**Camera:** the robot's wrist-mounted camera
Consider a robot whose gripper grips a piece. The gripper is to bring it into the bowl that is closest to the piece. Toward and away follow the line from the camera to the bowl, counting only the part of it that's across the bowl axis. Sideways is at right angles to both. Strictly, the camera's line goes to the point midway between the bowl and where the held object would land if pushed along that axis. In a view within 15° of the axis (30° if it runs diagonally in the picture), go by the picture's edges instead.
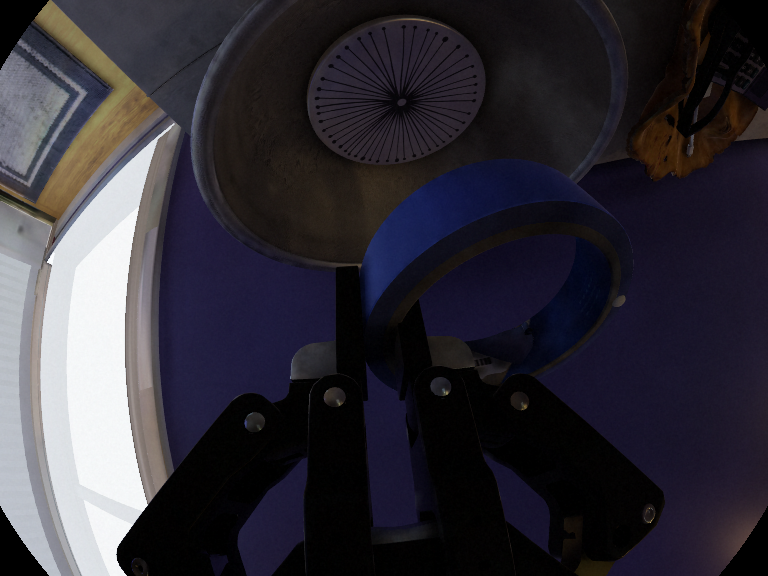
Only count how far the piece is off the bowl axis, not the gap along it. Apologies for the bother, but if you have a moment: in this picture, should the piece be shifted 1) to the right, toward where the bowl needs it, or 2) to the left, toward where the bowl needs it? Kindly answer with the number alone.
2
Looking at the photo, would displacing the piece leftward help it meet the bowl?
Yes
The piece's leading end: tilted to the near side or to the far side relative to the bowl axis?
far side
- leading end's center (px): [488, 281]
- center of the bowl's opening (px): [439, 173]
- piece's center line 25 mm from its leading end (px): [512, 335]
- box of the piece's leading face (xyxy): [359, 158, 595, 354]
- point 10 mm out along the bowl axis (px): [447, 190]
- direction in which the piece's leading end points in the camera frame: [-0.09, -0.70, 0.71]
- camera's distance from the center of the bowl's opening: 13.6 cm
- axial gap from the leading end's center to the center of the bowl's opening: 52 mm
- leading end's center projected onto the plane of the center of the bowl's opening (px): [444, 171]
